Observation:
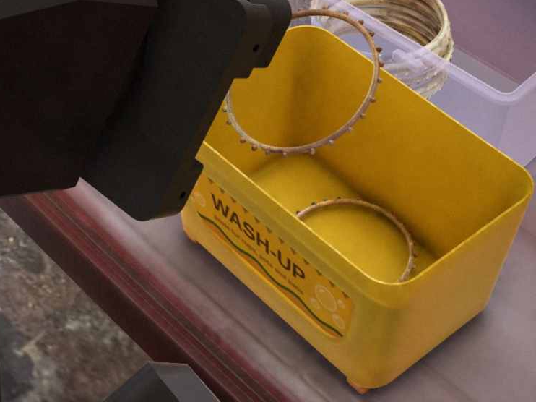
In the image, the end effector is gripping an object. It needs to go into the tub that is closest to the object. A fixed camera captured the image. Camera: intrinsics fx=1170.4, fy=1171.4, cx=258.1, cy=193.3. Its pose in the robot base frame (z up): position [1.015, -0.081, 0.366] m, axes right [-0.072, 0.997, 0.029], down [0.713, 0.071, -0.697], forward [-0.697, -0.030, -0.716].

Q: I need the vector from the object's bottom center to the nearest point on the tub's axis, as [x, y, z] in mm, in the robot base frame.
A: [-17.5, 17.6, 0.0]
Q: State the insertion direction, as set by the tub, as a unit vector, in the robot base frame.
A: [0.00, 0.00, -1.00]
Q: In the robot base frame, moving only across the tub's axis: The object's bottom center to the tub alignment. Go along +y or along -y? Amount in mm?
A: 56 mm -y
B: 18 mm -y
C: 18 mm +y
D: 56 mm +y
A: C
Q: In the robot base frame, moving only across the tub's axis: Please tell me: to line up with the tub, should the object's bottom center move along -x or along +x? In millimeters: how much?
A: -x, 17 mm
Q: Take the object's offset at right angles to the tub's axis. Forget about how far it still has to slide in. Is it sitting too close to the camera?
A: Yes
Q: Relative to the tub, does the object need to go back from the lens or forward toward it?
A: Back from the lens, 18 mm.
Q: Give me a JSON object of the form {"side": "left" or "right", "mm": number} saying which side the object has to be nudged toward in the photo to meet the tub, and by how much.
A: {"side": "right", "mm": 17}
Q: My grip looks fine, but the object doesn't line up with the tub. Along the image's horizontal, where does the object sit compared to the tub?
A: To the left of it.
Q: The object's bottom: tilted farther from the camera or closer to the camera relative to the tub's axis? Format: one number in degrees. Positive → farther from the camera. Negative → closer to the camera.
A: 20
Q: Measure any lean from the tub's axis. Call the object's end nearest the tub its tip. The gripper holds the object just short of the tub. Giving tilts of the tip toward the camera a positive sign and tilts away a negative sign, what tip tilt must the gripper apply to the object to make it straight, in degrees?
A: +20°
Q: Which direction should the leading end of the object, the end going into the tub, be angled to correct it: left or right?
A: left
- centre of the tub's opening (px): [344, 142]
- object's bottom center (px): [302, 81]
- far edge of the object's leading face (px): [298, 11]
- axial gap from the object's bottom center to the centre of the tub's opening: 43 mm
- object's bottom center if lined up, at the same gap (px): [355, 52]
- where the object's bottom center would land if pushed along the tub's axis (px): [295, 172]
